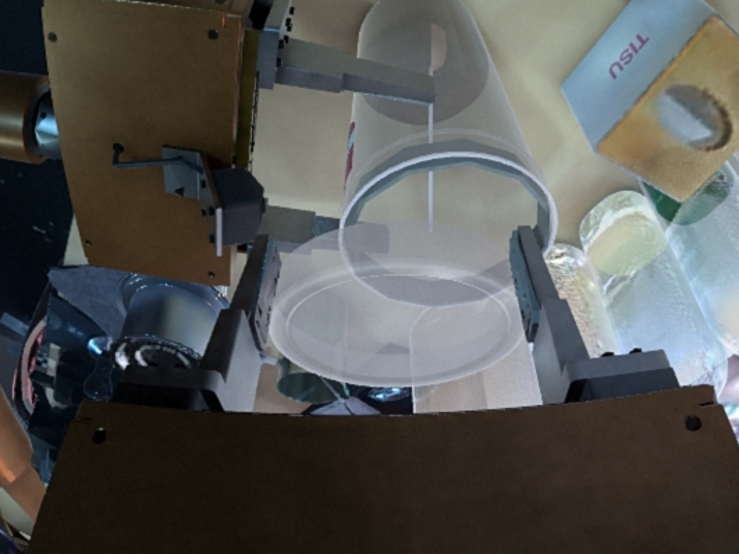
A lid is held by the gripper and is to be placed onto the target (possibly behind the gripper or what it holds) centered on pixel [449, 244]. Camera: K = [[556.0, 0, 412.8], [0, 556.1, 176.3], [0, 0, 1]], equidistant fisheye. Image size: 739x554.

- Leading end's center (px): (397, 300)
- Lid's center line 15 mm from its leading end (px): (398, 333)
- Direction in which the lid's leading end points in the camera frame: [-0.04, -0.71, 0.70]
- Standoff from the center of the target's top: 28.5 mm
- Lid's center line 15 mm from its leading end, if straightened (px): (399, 331)
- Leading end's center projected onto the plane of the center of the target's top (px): (394, 246)
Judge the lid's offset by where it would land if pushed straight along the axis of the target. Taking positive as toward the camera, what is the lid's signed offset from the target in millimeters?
+1.9 mm
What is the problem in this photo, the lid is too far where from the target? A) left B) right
A
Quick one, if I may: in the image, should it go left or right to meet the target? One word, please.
right
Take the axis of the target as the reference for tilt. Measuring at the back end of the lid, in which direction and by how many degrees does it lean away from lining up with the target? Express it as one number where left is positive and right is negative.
+2°
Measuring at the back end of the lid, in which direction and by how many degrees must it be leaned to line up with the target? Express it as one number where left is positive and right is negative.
-2°
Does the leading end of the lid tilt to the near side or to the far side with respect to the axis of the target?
Near side
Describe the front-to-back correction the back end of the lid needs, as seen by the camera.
Leaning toward the camera
